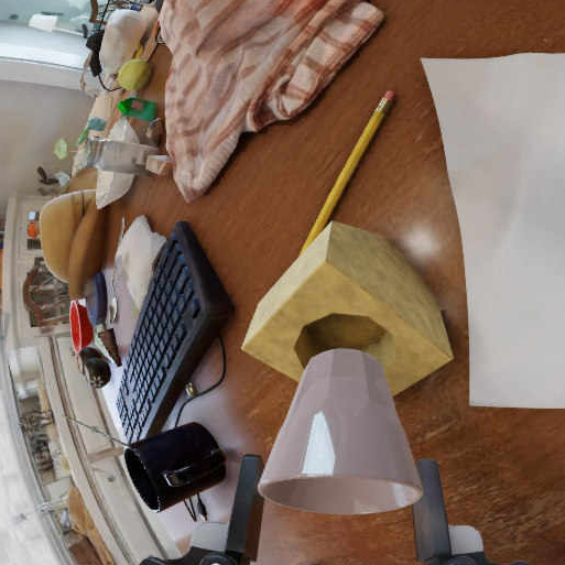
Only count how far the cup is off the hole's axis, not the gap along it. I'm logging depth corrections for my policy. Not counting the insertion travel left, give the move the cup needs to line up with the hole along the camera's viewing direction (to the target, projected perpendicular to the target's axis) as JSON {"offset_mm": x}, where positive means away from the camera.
{"offset_mm": -2.0}
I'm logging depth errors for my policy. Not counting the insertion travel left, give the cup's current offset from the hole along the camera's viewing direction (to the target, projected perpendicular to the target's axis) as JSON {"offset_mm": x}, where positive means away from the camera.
{"offset_mm": 2.0}
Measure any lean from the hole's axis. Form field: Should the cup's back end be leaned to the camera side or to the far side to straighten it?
The back end should be leaned 5° to the camera side.
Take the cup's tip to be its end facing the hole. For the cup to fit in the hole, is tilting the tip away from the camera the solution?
Yes
